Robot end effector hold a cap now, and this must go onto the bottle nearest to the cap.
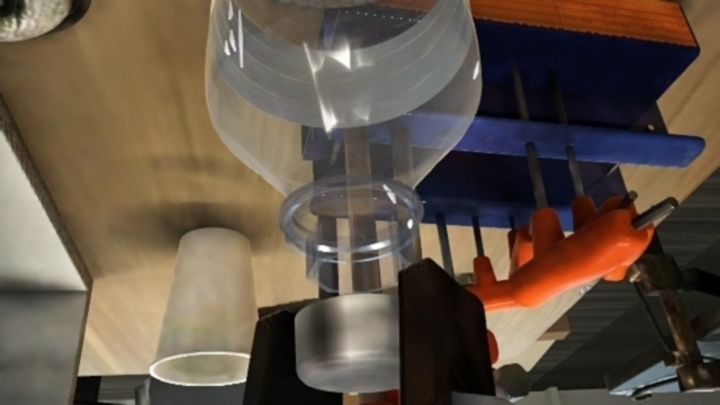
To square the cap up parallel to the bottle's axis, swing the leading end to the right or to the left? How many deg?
1° left

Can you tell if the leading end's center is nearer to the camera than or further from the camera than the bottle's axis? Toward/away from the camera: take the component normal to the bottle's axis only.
further

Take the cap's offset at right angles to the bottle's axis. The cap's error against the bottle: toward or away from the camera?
Away

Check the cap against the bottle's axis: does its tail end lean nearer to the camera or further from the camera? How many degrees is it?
1° further

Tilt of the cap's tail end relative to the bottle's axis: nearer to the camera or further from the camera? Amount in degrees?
1° further

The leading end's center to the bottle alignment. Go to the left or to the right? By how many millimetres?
0.6 mm right

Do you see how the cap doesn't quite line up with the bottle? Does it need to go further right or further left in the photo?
It needs to go further right.

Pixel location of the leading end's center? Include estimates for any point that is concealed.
(361, 319)

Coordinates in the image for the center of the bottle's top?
(361, 273)

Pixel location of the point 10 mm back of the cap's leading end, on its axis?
(364, 369)

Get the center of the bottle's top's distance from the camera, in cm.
12.3 cm

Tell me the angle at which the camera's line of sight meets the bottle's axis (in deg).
66

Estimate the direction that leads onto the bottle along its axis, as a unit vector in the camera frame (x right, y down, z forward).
[-0.07, -0.85, 0.52]

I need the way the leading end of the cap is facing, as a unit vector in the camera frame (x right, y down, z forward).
[-0.05, -0.86, 0.50]

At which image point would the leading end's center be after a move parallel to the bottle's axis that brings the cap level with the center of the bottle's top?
(359, 281)

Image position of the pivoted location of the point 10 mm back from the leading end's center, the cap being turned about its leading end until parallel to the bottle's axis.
(365, 369)

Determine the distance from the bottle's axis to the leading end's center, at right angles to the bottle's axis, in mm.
4.0
